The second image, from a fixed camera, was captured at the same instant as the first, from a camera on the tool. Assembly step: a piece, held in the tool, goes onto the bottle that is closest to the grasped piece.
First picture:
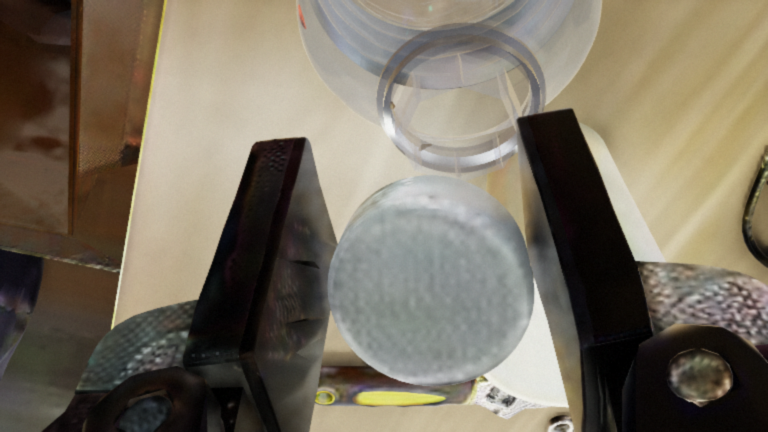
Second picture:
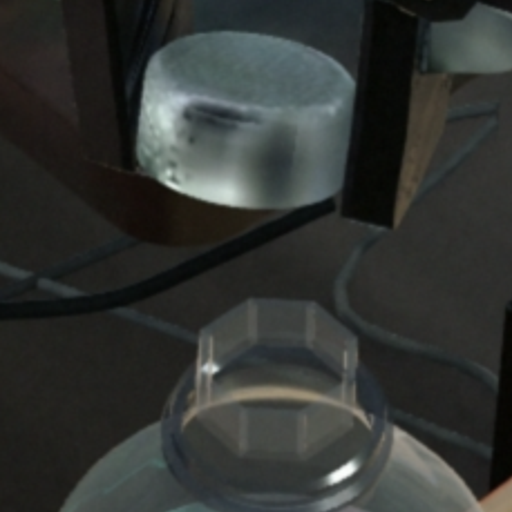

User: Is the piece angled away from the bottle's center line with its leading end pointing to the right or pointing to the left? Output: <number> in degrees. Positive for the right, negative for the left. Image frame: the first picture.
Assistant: 1

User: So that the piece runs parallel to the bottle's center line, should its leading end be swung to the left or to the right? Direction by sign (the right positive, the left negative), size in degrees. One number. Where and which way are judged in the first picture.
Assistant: -1

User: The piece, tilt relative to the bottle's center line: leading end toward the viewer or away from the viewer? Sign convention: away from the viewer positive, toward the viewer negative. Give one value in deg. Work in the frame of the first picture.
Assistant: 22

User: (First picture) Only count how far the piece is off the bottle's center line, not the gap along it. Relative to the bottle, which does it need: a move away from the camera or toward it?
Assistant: away

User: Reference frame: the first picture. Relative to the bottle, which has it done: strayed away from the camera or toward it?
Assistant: toward
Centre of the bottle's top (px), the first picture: (460, 134)
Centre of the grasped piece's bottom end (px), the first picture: (432, 266)
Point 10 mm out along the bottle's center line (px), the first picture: (464, 172)
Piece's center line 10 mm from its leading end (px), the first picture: (431, 300)
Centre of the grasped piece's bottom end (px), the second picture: (242, 160)
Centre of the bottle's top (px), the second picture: (277, 357)
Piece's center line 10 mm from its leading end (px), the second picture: (252, 84)
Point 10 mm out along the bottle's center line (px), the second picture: (277, 304)
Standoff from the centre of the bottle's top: 31.5 mm
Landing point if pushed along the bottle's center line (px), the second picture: (242, 334)
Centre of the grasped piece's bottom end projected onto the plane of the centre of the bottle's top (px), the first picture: (425, 127)

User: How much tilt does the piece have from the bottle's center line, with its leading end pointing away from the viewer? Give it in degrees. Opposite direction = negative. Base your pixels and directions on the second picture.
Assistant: -21
